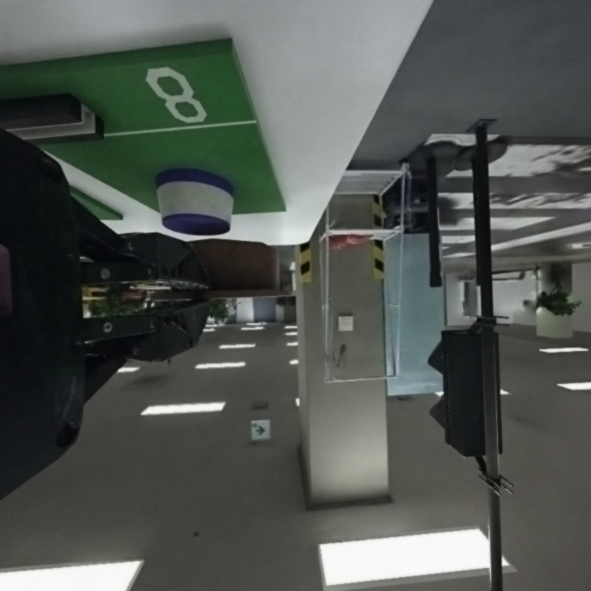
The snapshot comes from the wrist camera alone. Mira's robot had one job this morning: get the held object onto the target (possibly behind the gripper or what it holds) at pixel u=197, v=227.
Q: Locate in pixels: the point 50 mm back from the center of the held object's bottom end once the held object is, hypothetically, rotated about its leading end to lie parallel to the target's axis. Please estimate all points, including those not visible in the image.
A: x=226, y=298
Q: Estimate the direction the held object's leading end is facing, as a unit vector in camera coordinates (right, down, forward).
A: [-0.04, -1.00, 0.00]
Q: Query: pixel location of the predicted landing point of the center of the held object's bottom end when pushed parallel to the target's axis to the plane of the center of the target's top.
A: x=224, y=234
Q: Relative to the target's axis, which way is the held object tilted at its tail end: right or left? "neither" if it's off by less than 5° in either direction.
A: neither
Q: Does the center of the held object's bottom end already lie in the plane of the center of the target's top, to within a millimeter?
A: no
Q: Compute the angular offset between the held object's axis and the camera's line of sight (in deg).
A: 79°
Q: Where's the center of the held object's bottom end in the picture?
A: x=225, y=251
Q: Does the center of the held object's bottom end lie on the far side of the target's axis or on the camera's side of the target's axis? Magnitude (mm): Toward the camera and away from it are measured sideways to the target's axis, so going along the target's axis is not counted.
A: Hard to tell from this view: probably between 16.0 mm to the far side and 30.0 mm to the far side. A closer look or another angle would help.
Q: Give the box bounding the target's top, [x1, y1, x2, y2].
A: [162, 217, 229, 235]
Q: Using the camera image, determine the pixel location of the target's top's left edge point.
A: x=162, y=225
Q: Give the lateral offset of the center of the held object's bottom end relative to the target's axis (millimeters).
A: 32.7 mm
